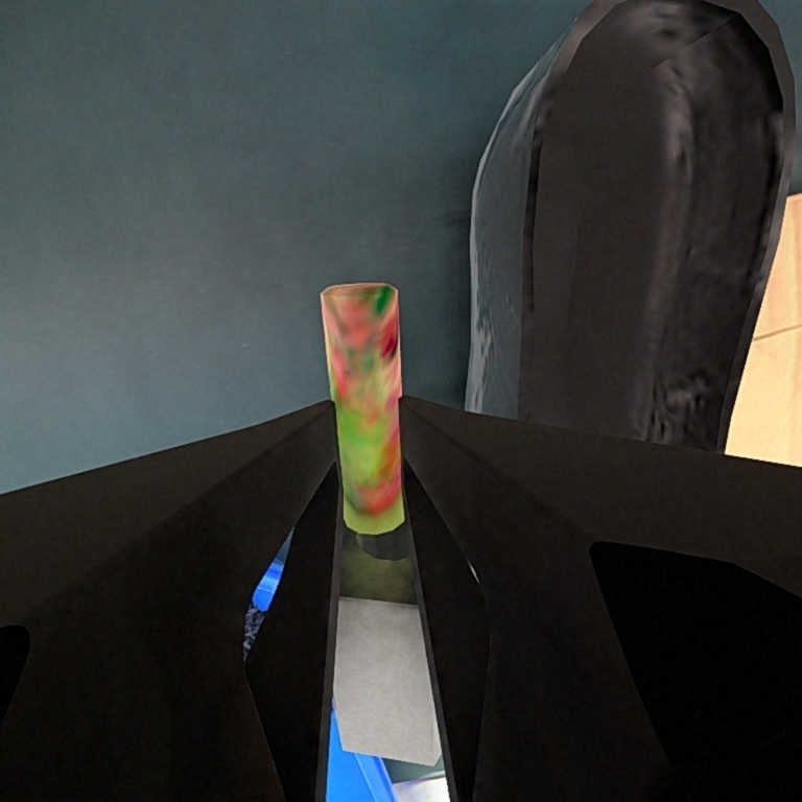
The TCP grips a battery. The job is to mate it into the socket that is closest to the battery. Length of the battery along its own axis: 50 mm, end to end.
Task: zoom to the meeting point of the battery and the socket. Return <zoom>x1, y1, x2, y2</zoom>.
<zoom>200, 240, 570, 610</zoom>
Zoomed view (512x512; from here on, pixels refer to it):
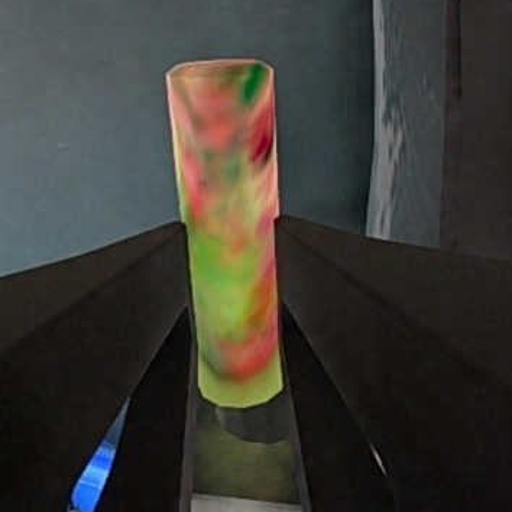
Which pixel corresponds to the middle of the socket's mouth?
[266, 406]
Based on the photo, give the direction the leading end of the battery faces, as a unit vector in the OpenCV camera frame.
[0.04, 0.94, 0.35]
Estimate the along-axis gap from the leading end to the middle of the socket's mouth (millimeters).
3.3
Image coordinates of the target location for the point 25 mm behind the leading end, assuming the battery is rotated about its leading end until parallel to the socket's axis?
[231, 244]
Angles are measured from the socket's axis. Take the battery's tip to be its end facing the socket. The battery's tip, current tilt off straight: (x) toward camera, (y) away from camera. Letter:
x
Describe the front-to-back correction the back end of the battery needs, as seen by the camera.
Leaning toward the camera
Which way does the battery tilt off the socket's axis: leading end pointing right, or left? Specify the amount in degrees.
0.0°
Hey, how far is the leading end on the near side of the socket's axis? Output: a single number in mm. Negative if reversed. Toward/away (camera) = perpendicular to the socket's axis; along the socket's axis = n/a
-1.6
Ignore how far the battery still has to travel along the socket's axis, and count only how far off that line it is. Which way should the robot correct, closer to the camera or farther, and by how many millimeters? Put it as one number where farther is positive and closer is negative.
-1.6 mm
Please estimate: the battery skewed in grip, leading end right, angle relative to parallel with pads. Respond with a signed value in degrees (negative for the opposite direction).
0.3
